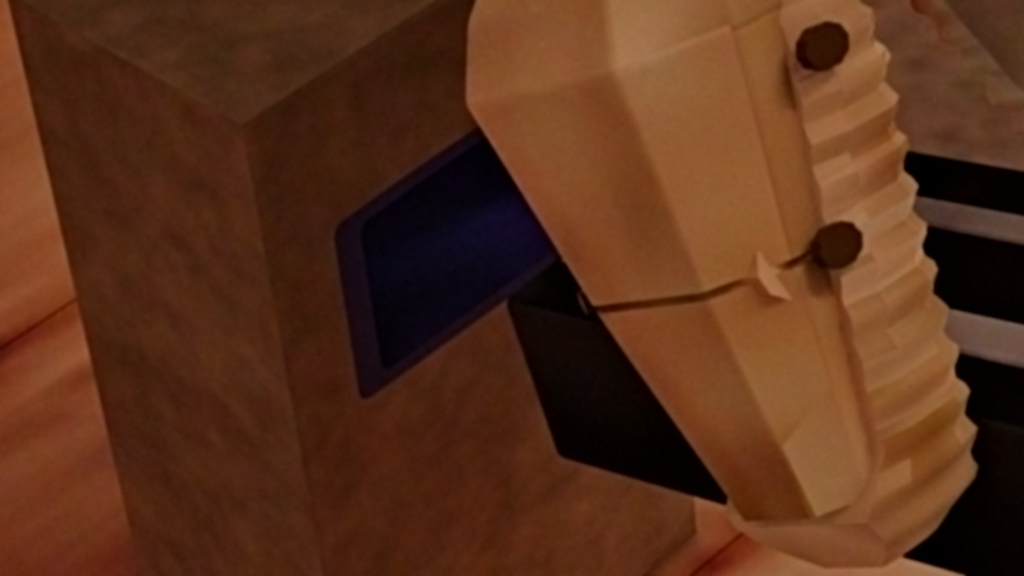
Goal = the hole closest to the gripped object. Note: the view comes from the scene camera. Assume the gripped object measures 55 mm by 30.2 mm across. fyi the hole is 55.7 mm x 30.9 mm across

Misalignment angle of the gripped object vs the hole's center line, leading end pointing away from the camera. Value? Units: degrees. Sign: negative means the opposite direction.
11

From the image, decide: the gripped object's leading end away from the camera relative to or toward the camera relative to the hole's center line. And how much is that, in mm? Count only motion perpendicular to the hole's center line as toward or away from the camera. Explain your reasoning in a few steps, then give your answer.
Leading end at (647, 285), hole at (495, 212)
Gap along the axis ≈ 33.4 mm
Pushed straight in, it lands at (495, 202)
Its miss has a component of 5.1 px toward the camera
Scale that way ≈ 3.71 px/mm
Offset = 5.1 / 3.71 = 1.4 mm
Answer: toward, 1.4 mm

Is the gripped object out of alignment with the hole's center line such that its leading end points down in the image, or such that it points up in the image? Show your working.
Leading end at (647, 285)
50 mm back along its center line: (890, 342)
If it were straight, that would be at (896, 422)
The difference has a component of 66.9 px up in the image
At about 6.89 px/mm, that's 66.9 / 6.89 = 9.7 mm
Its rear end leans asin(9.7 / 50) = 11° that way, so its leading end points down in the image
Answer: down

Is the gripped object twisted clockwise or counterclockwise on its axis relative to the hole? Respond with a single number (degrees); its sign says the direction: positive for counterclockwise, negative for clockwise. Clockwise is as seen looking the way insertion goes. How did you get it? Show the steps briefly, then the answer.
Across its leading end, its midline runs from (620, 204) to (672, 365)
Matched to the hole, that would run from (621, 204) to (672, 365)
So it's rolled about 1° counterclockwise
Answer: 1
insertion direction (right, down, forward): [-0.71, -0.40, 0.58]
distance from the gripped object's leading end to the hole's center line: 1.9 mm
